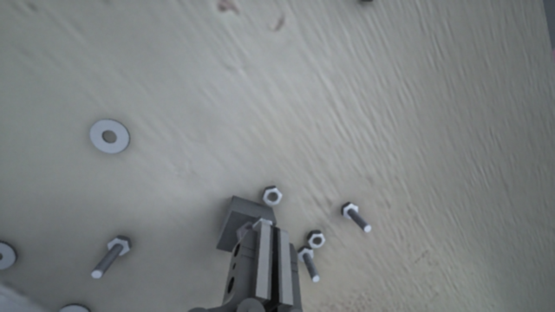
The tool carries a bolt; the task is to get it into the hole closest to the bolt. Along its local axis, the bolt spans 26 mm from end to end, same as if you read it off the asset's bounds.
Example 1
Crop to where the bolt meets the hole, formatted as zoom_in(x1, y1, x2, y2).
zoom_in(220, 160, 320, 260)
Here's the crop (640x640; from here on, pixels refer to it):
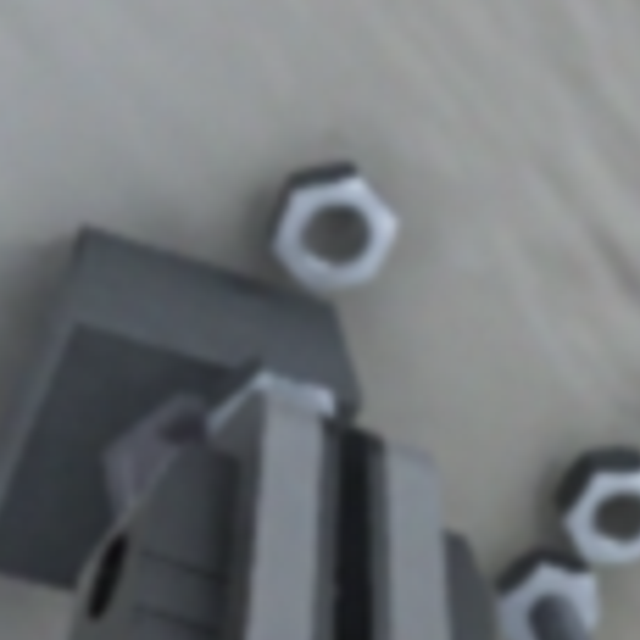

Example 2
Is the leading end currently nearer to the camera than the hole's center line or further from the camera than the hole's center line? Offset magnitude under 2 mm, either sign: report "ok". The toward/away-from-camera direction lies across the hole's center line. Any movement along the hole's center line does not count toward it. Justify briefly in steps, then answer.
Leading end at (267, 411), hole at (194, 477)
Gap along the axis ≈ 1.7 mm
Pushed straight in, it lands at (265, 401)
Its miss has a component of 61.6 px nearer to the camera
Scale that way ≈ 9.0 px/mm
Offset = 61.6 / 9.0 = 6.8 mm
Answer: nearer

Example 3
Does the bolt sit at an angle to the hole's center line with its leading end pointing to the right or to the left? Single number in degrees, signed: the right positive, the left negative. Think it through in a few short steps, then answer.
Leading end at (267, 411)
10 mm back along its center line: (281, 475)
If it were straight, that would be at (279, 474)
The difference has a component of 2.8 px to the right
At about 11.36 px/mm, that's 2.8 / 11.36 = 0.2 mm
Its back end leans asin(0.2 / 10) = 1° that way, so its leading end points to the left
Answer: -1

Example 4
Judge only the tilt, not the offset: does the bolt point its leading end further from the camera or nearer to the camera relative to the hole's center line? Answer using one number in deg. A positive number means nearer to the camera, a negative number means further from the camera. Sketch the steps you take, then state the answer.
If it were straight, the bolt would be seen about 33° from end-on
It's seen about 34° from end-on
Its back end leans 34 - 33 = 1° further from the camera, so its leading end points nearer to the camera
Answer: +1

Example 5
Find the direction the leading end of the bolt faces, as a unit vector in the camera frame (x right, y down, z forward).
[-0.20, -0.26, 0.94]
